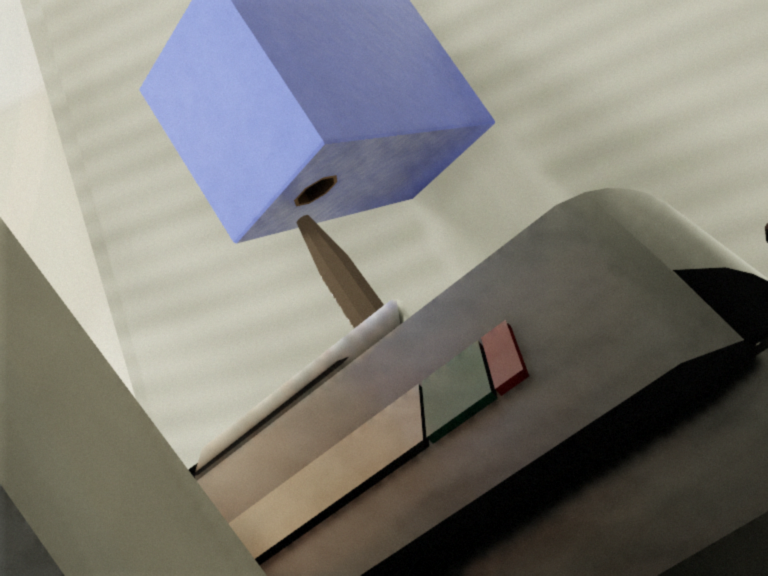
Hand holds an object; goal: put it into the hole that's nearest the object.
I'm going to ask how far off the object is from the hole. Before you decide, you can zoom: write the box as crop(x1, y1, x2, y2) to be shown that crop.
crop(180, 130, 400, 350)
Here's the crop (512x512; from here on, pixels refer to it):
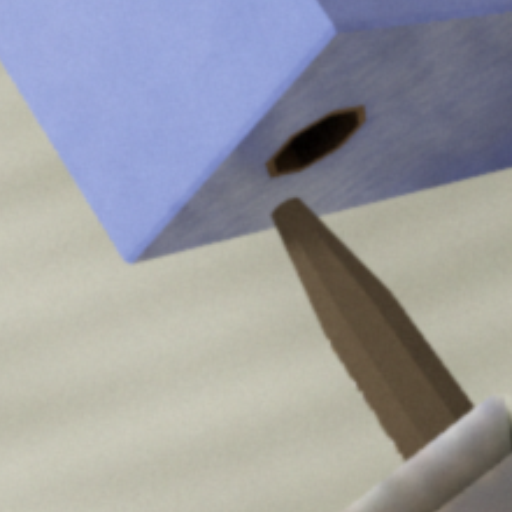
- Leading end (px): [283, 205]
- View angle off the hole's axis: 72.0°
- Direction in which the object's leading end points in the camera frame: [-0.55, -0.80, 0.24]
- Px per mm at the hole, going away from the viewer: 3.7
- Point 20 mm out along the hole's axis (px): [443, 337]
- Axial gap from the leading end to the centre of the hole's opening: 3.0 mm
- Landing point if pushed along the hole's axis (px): [265, 177]
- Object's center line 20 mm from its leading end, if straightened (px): [409, 402]
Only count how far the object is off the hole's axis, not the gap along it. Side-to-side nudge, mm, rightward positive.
5.3 mm
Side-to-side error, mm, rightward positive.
-5.3 mm
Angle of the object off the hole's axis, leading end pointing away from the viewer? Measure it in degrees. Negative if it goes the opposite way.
5.4
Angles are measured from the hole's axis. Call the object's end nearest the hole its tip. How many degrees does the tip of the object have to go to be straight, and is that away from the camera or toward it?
5.4°, toward the camera
